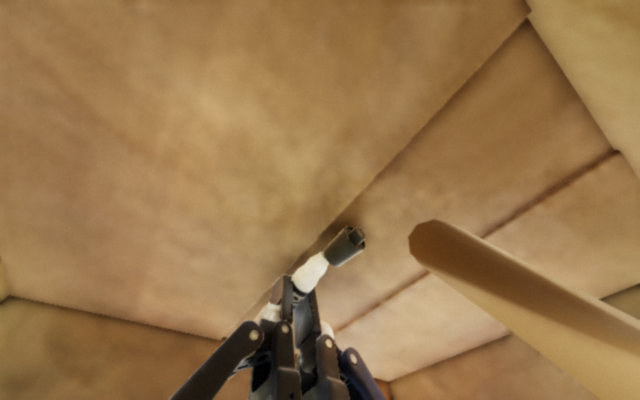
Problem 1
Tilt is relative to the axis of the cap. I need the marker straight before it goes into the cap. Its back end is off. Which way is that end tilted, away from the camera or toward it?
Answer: Toward the camera.
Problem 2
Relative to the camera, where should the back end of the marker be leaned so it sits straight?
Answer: Away from the camera
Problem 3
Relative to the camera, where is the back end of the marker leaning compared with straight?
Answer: Toward the camera
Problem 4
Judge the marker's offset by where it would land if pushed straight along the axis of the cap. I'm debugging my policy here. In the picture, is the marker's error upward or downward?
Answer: Upward
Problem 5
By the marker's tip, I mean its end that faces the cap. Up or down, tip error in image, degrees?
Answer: Up 7°
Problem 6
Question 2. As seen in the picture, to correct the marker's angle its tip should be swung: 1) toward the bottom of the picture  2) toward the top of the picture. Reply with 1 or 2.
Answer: 1
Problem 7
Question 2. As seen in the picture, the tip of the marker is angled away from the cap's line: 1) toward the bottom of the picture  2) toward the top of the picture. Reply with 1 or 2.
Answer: 2
